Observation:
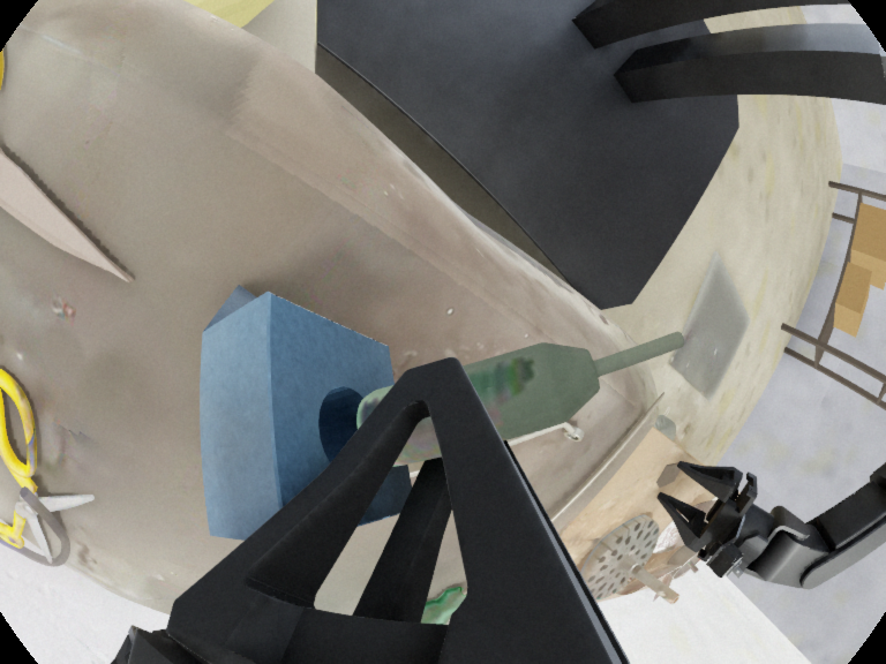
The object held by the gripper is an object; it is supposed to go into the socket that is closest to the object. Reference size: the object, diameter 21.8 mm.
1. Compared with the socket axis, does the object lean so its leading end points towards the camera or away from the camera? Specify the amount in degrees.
Towards, 2°

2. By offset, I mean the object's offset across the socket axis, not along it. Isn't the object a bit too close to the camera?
No

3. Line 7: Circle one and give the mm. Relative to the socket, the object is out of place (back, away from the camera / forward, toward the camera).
Back, away from the camera, 9.3 mm

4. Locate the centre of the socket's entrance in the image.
[352, 433]

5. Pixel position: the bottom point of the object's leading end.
[386, 465]

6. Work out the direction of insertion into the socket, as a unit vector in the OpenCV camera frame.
[-0.89, 0.31, 0.32]

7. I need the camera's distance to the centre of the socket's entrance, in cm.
9.6 cm

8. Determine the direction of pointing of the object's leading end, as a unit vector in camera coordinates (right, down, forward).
[-0.90, 0.31, 0.30]

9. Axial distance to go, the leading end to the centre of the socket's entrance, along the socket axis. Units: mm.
1.7 mm

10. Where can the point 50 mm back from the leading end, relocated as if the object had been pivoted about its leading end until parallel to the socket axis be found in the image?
[556, 382]

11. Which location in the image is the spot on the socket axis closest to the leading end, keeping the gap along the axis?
[357, 432]

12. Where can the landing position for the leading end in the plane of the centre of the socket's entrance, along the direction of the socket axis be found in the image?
[372, 431]
